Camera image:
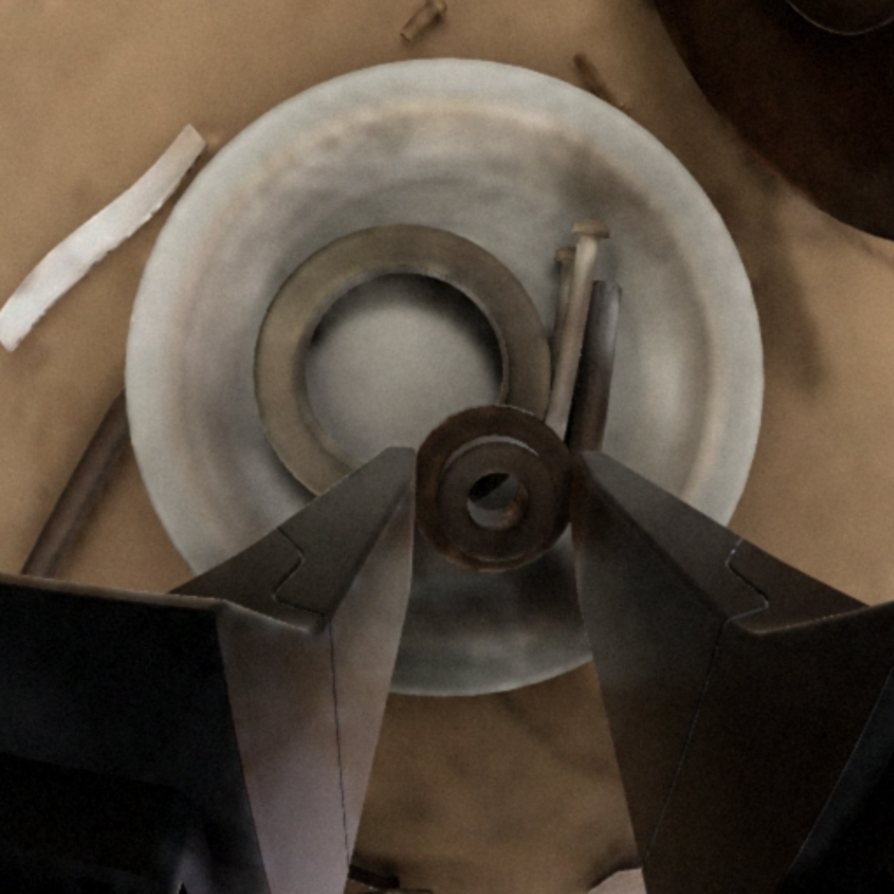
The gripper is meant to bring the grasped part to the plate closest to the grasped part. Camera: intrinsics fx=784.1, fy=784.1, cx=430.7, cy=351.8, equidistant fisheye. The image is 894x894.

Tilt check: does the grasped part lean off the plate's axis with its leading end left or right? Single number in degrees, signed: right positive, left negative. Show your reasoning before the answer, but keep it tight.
Leading end at x=491, y=483
10 mm back along its center line: x=495, y=496
If it were straight, that would be at x=495, y=495
The difference has a component of 0.3 px left
At about 7.05 px/mm, that's 0.3 / 7.05 = 0.0 mm
Its rear end leans asin(0.0 / 10) = 0° that way
Final answer: 0
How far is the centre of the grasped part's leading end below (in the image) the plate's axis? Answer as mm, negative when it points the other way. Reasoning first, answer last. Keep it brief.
Leading end at x=491, y=483, plate at x=445, y=382
Gap along the axis ≈ 1.2 mm
Pushed straight in, it lands at x=490, y=482
Its miss has a component of 100.8 px down in the image
Scale that way ≈ 6.43 px/mm
Offset = 100.8 / 6.43 = 15.7 mm
Final answer: +15.7
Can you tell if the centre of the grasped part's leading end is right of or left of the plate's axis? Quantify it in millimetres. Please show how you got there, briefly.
Leading end at x=491, y=483, plate at x=445, y=382
Gap along the axis ≈ 1.2 mm
Pushed straight in, it lands at x=490, y=482
Its miss has a component of 45.7 px right
Scale that way ≈ 6.47 px/mm
Offset = 45.7 / 6.47 = 7.1 mm
Final answer: Right, 7.1 mm
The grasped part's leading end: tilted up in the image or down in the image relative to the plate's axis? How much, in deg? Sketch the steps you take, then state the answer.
Leading end at x=491, y=483
10 mm back along its center line: x=495, y=496
If it were straight, that would be at x=495, y=495
The difference has a component of 0.6 px down in the image
At about 6.92 px/mm, that's 0.6 / 6.92 = 0.1 mm
Its rear end leans asin(0.1 / 10) = 1° that way, so its leading end points up in the image
Final answer: Up, 1 deg
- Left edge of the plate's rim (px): x=142, y=380
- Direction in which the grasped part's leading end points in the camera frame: [0.01, -0.01, 1.00]
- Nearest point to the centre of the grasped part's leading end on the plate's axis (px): x=445, y=382
